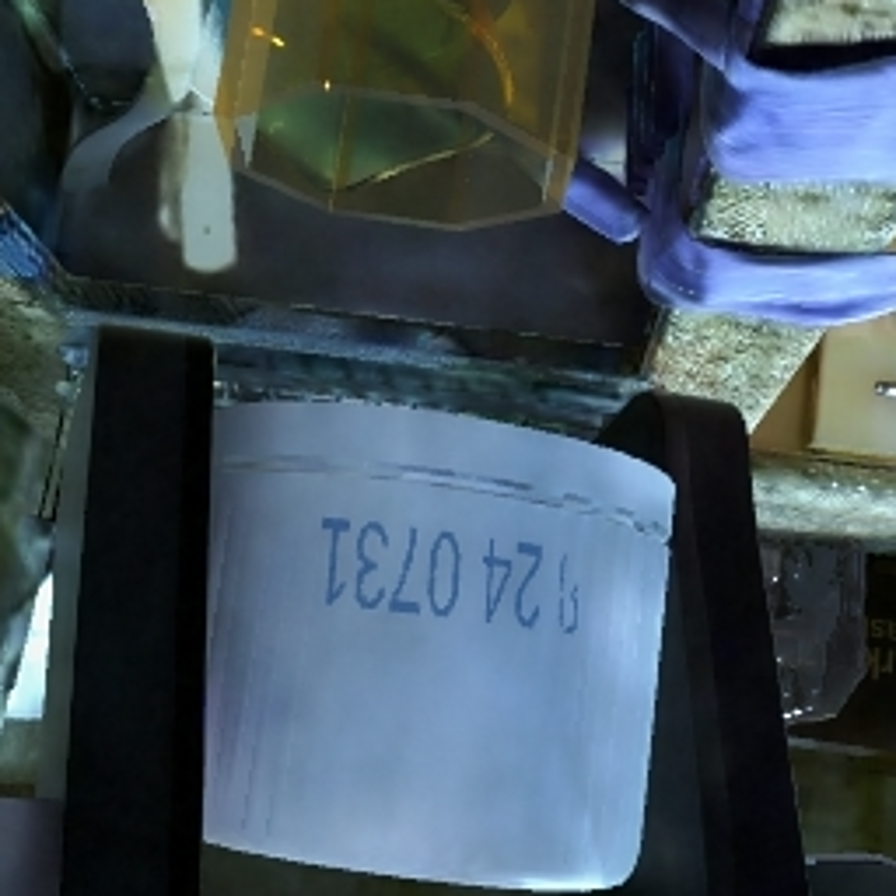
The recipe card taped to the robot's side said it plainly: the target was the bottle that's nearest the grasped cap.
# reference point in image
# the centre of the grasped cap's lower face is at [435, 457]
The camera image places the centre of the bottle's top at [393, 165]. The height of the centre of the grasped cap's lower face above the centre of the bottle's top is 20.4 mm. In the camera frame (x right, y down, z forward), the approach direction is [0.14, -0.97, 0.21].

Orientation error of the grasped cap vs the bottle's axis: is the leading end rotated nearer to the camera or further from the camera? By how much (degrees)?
nearer, 1 deg
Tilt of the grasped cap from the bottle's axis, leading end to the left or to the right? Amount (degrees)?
left, 1 deg
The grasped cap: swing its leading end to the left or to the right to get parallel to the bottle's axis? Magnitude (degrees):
right, 1 deg
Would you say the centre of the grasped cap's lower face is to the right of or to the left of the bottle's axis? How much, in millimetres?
right, 5.6 mm
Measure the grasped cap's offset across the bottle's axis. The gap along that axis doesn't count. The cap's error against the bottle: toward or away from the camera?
Toward
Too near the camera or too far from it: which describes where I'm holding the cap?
Too near the camera.
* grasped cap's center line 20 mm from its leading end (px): [393, 775]
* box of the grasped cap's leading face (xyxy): [201, 399, 674, 503]
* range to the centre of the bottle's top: 10.8 cm
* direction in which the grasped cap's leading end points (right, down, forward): [0.13, -0.97, 0.20]
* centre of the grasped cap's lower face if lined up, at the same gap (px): [348, 453]
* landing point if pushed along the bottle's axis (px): [478, 161]
